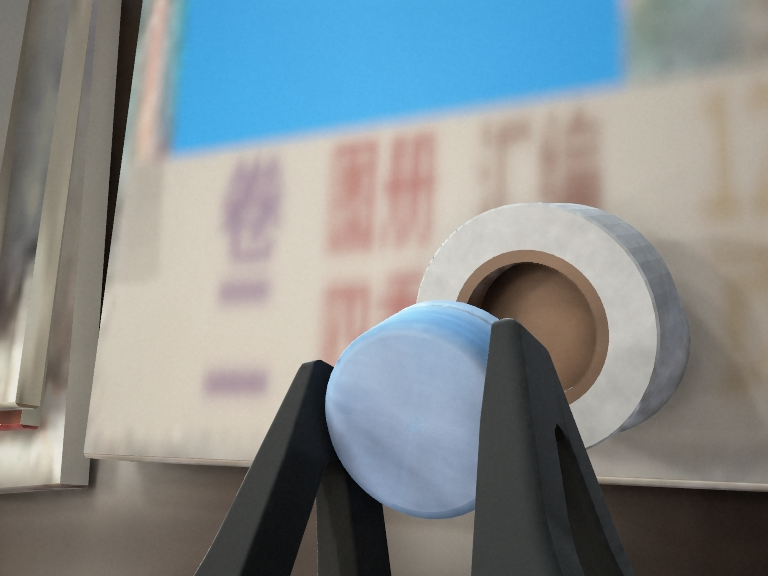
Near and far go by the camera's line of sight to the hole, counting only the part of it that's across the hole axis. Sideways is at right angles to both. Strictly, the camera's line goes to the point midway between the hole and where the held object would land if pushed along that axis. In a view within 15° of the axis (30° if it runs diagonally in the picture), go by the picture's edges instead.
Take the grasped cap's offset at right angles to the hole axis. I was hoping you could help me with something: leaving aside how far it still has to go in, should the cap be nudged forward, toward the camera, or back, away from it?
back
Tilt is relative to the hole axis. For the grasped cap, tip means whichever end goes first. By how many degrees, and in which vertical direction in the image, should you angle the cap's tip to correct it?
8° down
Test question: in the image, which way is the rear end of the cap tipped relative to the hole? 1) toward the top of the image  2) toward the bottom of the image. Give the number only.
2
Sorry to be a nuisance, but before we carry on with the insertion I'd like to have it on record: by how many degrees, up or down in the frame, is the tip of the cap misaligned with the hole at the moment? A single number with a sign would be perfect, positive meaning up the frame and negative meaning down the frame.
+8°
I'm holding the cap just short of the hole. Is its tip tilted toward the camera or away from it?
Away from the camera.
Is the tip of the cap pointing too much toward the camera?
No
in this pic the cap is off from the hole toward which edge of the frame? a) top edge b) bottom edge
b
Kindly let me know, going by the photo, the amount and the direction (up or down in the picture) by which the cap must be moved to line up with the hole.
Up, 4.8 mm
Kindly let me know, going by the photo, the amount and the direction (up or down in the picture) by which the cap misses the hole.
Down, 4.8 mm
